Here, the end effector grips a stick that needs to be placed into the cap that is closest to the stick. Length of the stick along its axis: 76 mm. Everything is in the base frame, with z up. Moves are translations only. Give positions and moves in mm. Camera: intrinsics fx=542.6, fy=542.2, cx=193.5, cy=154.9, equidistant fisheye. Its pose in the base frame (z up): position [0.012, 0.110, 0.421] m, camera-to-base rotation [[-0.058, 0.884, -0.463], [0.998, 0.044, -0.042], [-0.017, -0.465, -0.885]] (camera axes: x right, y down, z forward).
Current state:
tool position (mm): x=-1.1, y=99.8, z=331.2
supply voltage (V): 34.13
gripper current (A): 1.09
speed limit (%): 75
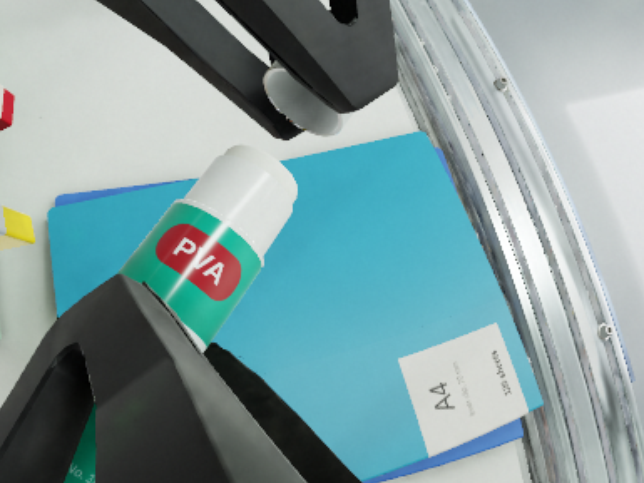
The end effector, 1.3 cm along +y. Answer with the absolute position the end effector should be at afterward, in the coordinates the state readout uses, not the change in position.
x=-1.1, y=112.8, z=331.2
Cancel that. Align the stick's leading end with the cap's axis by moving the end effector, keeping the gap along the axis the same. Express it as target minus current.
x=-1.8, y=-2.4, z=-3.0
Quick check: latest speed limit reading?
75%
